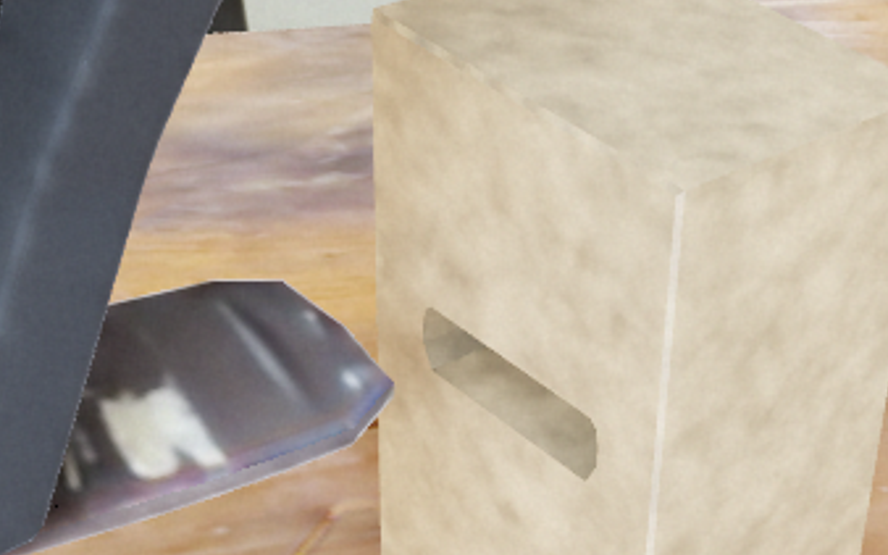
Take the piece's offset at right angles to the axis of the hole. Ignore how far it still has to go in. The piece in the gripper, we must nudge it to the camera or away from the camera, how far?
Away from the camera, 8 mm.
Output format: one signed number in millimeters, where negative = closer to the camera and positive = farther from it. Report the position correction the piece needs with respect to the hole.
8
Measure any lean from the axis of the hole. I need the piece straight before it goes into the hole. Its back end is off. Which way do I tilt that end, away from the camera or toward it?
Away from the camera.
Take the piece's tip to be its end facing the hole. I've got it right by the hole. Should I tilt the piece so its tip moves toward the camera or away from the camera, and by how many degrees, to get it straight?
Tip toward the camera, 4°
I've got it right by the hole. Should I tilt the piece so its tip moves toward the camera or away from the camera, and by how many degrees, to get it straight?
Tip toward the camera, 4°
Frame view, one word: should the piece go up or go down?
down
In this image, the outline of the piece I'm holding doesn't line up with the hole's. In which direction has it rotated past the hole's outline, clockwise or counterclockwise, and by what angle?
Clockwise, 13°.
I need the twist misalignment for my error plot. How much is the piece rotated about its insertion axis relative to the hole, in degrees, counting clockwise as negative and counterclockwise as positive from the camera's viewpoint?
-13°
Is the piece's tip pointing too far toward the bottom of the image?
Yes
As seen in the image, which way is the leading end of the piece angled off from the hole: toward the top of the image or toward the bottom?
bottom
